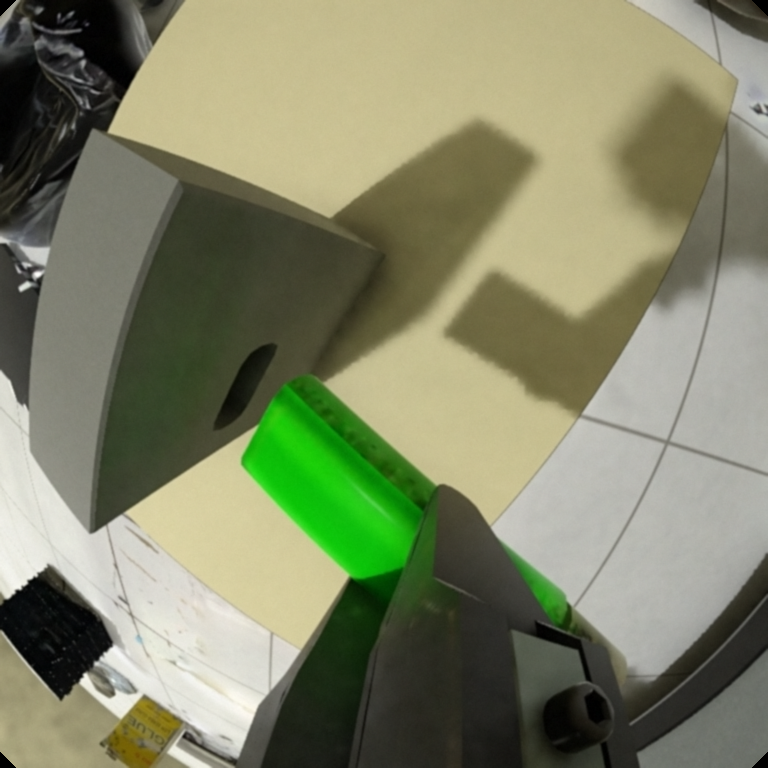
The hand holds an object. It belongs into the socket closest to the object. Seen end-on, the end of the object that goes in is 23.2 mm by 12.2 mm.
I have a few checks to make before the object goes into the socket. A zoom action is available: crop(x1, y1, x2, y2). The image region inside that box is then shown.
crop(40, 190, 430, 580)
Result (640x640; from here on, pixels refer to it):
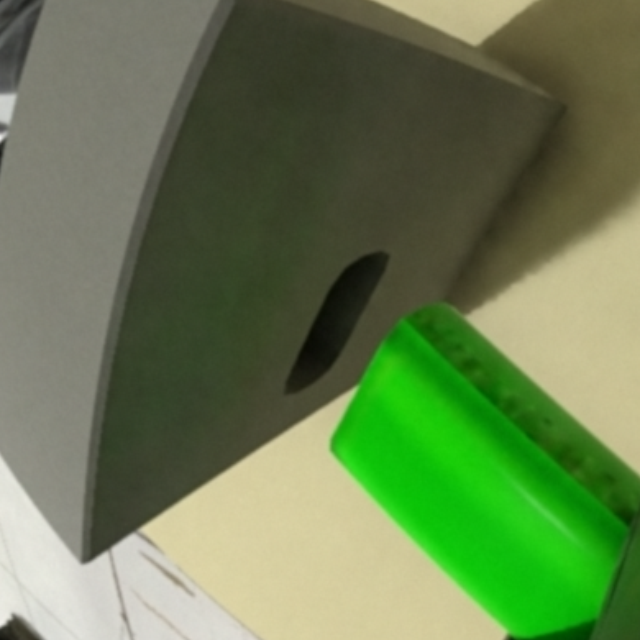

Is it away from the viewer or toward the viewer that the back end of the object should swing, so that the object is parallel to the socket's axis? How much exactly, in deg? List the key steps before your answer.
If it were straight, the object would be seen about 78° from end-on
It's seen about 69° from end-on
Its back end leans 78 - 69 = 9° toward the viewer, so its leading end points away from the viewer
=> 9 degrees away

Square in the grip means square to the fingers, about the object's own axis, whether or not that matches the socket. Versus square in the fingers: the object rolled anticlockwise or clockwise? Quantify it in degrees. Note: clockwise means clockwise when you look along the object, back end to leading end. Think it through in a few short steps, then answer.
Across its leading end, its midline runs from (351, 445) to (434, 304)
Square in the fingers, that would run from (351, 445) to (434, 304)
So it's rolled about 0°
=> 0 degrees

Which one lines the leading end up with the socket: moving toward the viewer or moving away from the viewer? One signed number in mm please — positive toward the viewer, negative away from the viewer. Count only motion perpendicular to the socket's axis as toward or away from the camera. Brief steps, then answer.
Leading end at (388, 380), socket at (335, 325)
Gap along the axis ≈ 14.2 mm
Pushed straight in, it lands at (302, 307)
Its miss has a component of 36.2 px toward the viewer
Scale that way ≈ 2.68 px/mm
Offset = 36.2 / 2.68 = 13.5 mm
=> -13.5

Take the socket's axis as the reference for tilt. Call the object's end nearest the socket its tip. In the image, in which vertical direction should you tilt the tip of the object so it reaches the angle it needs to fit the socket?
Down

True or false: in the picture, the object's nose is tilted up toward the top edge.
True
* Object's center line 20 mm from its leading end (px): (513, 501)
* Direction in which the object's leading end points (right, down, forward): [-0.74, -0.64, 0.22]
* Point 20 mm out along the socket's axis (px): (442, 413)
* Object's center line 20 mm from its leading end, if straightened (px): (525, 487)
